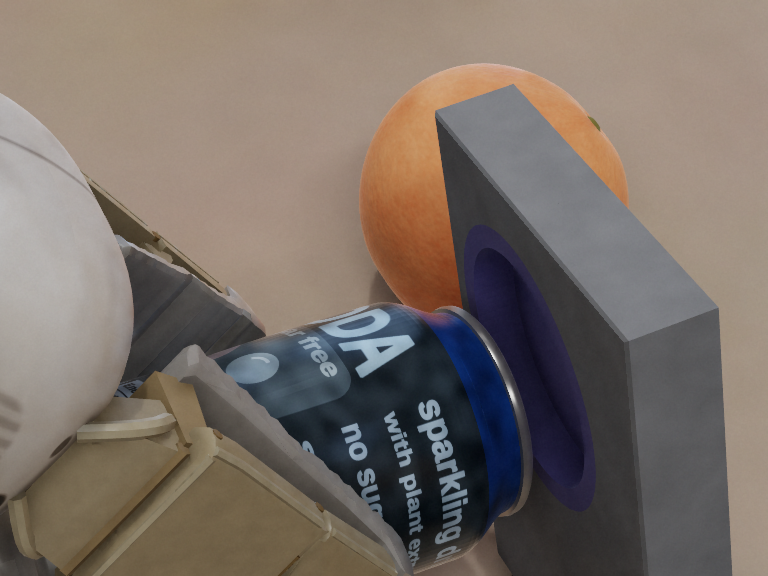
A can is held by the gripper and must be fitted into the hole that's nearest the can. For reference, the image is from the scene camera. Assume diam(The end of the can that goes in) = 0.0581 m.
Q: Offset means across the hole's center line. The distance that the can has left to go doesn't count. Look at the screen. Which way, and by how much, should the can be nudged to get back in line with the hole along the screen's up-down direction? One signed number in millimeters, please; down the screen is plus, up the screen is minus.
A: -5.3 mm
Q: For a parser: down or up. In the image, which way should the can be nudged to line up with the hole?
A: up
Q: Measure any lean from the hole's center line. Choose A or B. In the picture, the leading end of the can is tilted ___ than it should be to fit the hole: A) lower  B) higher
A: A
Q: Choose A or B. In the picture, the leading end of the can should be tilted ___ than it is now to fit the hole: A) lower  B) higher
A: B
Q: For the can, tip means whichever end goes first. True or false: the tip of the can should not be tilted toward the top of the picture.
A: False
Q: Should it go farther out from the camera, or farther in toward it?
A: Farther in toward the camera, 35.2 mm.
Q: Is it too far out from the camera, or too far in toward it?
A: Too far out from the camera, 35.2 mm.
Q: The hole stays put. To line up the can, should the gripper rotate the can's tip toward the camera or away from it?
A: Rotate the tip 9° toward the camera.
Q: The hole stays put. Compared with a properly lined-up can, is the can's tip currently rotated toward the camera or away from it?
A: The tip is rotated 9° away from the camera.
